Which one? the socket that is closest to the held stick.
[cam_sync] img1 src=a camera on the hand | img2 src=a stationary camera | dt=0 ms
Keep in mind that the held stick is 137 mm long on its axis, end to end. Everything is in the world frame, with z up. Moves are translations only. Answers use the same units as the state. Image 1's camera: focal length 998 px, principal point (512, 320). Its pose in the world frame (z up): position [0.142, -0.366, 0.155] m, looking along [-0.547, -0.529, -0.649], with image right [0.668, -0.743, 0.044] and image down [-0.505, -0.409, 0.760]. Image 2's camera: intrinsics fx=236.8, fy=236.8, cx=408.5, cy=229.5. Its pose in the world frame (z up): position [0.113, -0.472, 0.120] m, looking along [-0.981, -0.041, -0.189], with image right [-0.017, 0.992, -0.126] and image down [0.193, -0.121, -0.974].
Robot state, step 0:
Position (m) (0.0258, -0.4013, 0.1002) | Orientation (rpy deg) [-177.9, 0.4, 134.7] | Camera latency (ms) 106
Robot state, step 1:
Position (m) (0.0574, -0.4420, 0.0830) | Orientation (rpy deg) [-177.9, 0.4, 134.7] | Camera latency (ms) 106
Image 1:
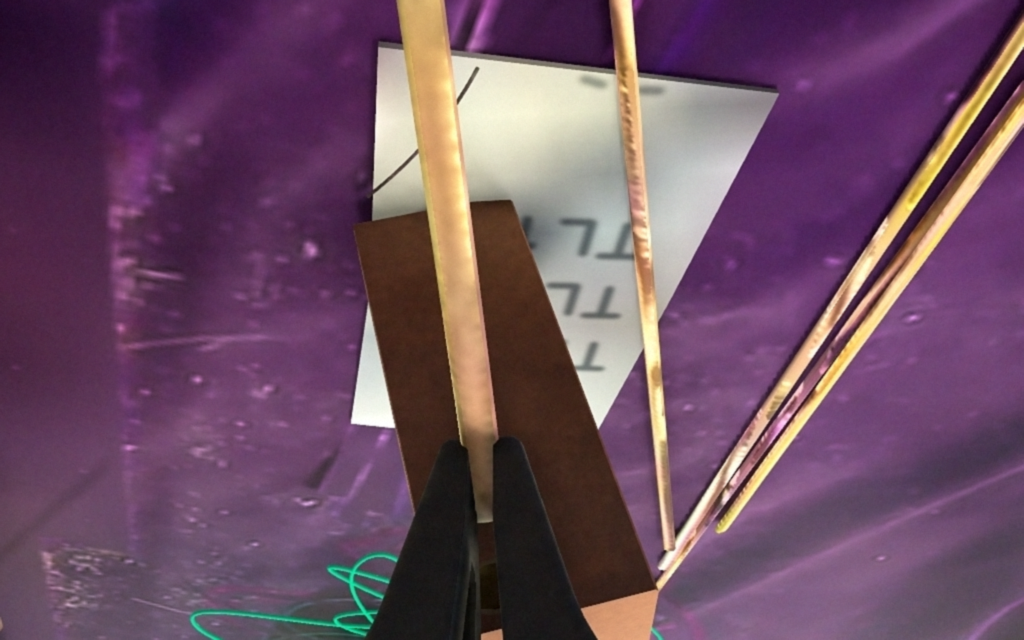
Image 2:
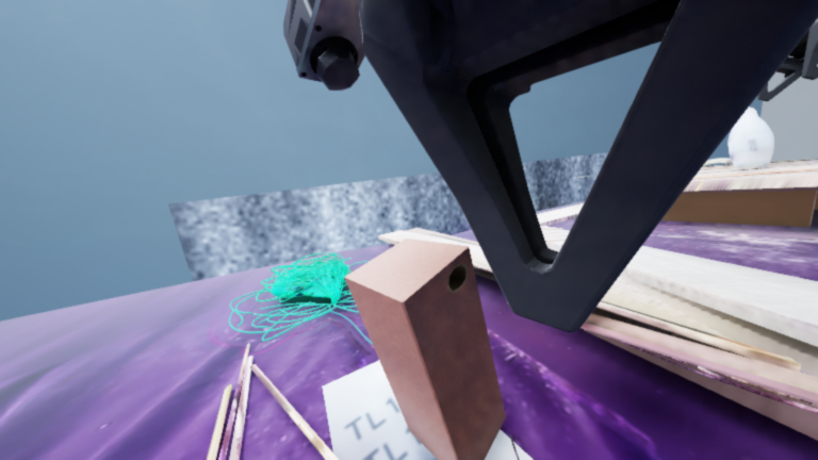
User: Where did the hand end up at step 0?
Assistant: (0.0258, -0.4013, 0.1002)
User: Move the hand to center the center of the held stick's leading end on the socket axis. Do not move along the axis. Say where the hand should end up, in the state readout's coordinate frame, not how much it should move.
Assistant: (0.0574, -0.4420, 0.0852)
